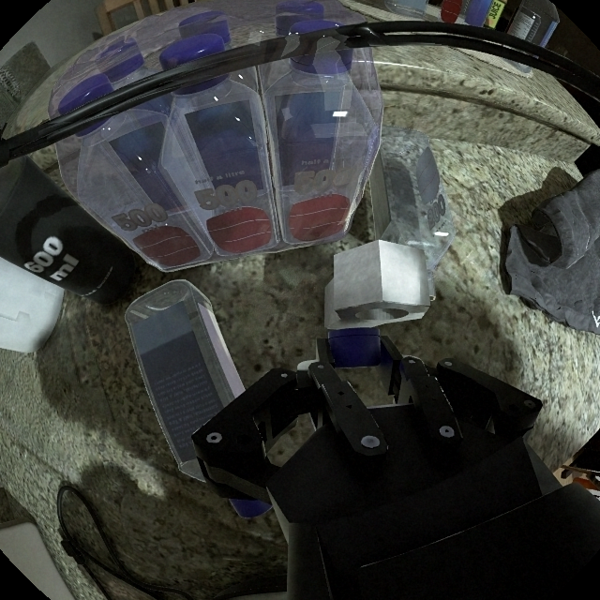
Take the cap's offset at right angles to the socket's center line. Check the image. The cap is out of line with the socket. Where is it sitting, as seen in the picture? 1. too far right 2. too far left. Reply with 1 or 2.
2
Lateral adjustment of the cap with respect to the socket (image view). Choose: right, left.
Right
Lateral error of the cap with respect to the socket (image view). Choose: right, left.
Left
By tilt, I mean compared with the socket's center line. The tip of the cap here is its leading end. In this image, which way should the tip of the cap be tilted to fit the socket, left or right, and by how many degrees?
Right, 3 degrees
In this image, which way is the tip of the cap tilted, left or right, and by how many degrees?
Left, 3 degrees
